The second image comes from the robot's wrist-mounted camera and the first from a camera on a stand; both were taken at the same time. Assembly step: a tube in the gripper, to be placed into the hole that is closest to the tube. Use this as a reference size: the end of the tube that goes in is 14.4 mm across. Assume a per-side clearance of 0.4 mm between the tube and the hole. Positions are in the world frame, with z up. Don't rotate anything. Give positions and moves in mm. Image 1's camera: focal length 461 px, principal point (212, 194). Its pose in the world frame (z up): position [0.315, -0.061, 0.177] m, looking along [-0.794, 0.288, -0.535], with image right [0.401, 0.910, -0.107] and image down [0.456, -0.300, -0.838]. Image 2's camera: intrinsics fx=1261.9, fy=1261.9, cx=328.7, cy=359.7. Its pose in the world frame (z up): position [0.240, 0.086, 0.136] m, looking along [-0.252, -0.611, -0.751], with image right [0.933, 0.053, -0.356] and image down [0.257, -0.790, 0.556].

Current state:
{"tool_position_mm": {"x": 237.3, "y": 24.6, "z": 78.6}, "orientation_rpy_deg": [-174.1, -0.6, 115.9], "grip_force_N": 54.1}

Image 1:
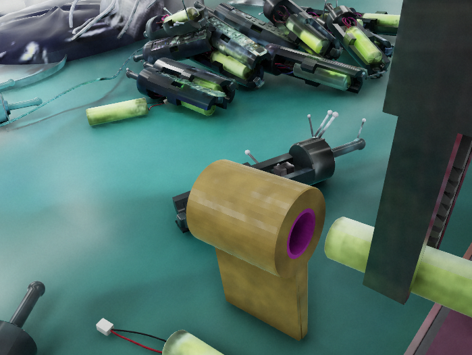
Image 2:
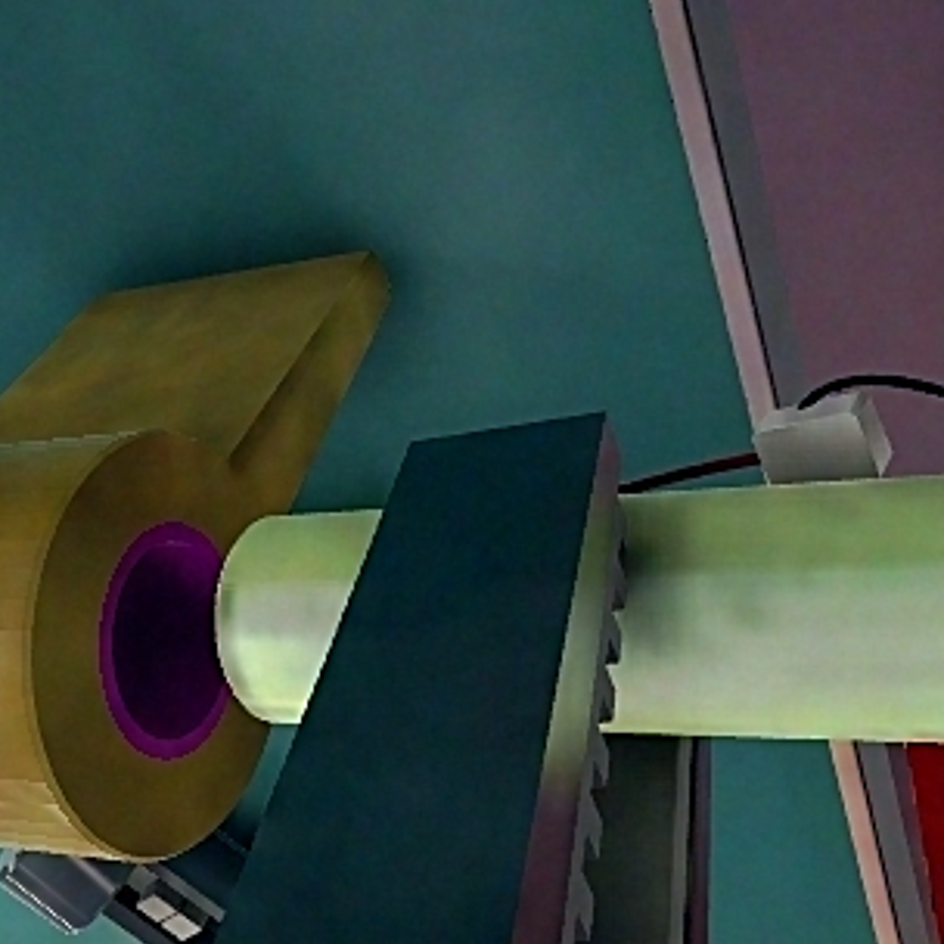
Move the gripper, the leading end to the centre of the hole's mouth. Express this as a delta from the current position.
{"x": -7.7, "y": -7.2, "z": -1.1}
